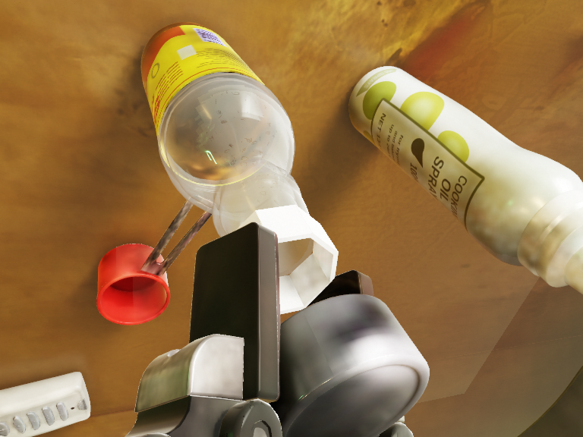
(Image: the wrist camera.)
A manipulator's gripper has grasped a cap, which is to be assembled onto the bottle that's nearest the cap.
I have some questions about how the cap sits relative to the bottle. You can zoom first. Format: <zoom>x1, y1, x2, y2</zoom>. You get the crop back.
<zoom>170, 157, 450, 437</zoom>
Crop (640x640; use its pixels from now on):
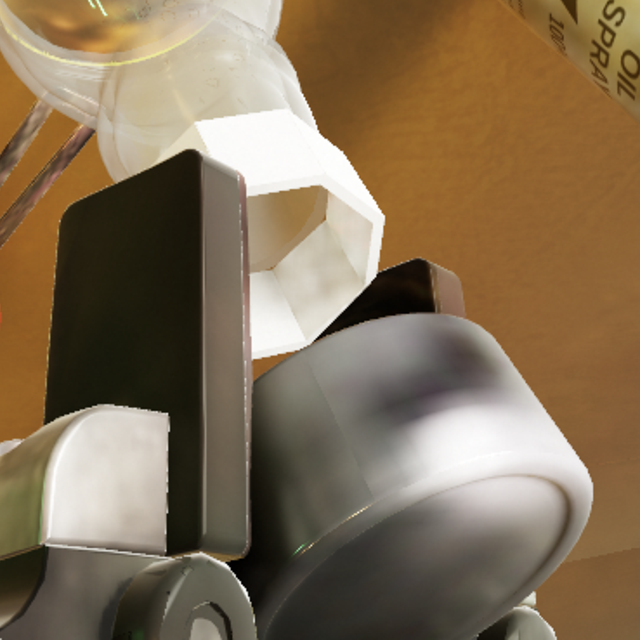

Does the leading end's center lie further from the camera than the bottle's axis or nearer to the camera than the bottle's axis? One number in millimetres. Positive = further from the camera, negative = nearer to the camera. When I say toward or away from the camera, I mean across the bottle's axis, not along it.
-0.2

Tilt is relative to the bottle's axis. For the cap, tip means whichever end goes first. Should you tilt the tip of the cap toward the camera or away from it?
away

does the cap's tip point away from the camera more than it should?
no

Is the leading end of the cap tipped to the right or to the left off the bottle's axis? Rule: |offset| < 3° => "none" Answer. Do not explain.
none
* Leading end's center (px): [345, 432]
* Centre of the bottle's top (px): [270, 275]
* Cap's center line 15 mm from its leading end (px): [413, 566]
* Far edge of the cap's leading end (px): [380, 507]
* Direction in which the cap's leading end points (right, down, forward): [-0.36, -0.59, 0.72]
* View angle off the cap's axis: 60°
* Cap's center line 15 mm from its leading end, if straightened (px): [407, 563]
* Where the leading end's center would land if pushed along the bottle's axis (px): [270, 274]
